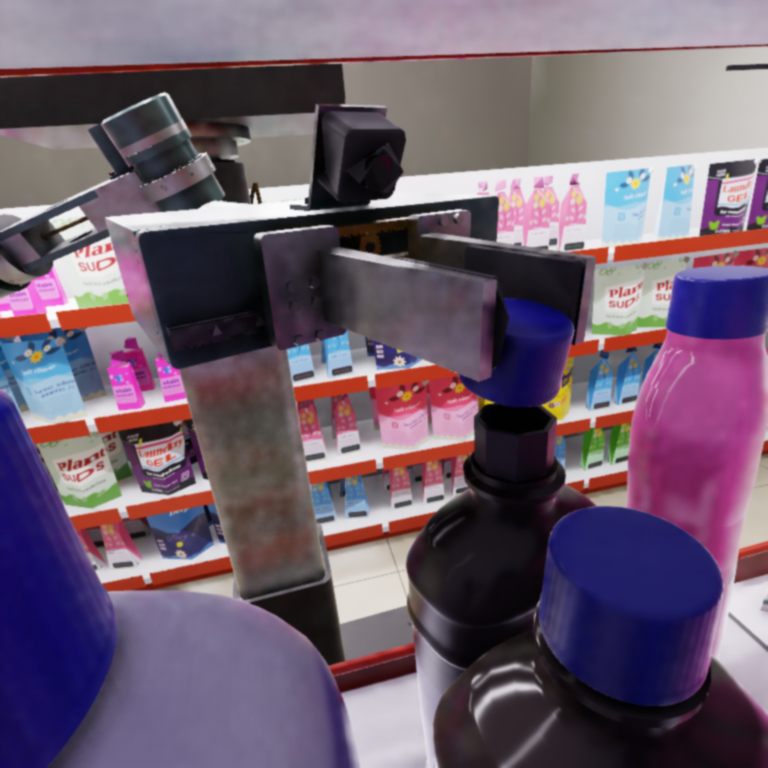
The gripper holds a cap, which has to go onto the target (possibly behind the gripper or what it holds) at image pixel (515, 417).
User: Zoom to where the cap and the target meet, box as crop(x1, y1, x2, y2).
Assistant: crop(420, 300, 600, 480)
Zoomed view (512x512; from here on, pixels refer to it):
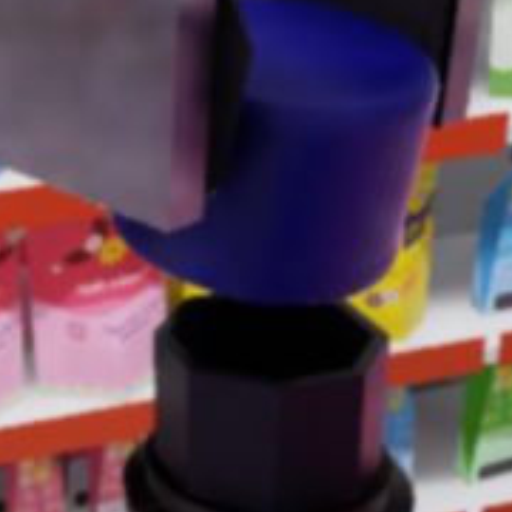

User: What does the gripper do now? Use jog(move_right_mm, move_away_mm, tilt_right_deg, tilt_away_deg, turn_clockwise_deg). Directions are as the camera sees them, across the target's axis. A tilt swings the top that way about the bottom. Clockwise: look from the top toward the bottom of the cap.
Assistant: jog(2.5, -1.7, -10, 8, 0)
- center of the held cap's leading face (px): (249,221)
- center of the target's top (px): (270,333)
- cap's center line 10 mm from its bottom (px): (269,134)
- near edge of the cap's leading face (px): (241,300)
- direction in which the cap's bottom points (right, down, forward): [-0.05, 0.83, 0.55]
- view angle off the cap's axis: 60°
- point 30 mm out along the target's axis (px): (280,46)
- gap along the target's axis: 11.5 mm
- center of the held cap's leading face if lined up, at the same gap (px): (274,229)
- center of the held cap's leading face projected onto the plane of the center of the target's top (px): (246,324)
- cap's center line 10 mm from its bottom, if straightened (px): (251,126)
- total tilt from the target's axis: 13°
